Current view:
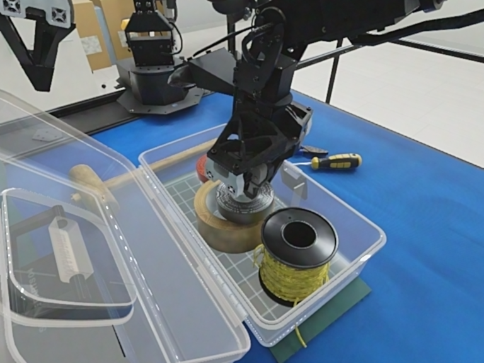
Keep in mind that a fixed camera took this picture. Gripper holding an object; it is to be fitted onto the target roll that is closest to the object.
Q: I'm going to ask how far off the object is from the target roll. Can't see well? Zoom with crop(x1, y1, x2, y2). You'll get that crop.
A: crop(160, 100, 370, 310)
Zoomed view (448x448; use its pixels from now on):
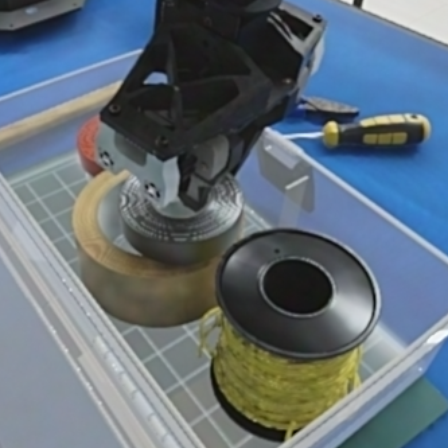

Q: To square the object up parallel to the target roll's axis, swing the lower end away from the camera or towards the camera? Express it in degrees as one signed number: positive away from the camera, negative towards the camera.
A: 0

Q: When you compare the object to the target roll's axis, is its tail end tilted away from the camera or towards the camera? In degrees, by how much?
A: 0 deg

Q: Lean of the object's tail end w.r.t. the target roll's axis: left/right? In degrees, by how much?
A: 1 deg left

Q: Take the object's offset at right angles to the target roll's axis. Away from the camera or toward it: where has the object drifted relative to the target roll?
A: Toward it

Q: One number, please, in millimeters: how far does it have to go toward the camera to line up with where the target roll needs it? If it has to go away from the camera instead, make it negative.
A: -9.3 mm

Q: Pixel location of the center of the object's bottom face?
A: (181, 218)

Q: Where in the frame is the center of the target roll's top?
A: (158, 210)

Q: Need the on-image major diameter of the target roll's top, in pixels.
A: 173

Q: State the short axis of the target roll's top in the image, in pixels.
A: 122

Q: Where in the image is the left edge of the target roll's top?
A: (71, 212)

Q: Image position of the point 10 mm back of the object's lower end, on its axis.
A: (181, 207)

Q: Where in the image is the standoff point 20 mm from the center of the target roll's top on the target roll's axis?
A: (157, 187)

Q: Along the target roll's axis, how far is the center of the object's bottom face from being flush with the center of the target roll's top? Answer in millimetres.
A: 1.7 mm

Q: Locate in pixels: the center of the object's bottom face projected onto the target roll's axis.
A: (158, 208)

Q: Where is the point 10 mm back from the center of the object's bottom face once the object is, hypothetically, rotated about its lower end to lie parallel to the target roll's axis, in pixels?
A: (181, 207)

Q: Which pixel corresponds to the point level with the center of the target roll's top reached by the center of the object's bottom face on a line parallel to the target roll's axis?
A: (181, 220)
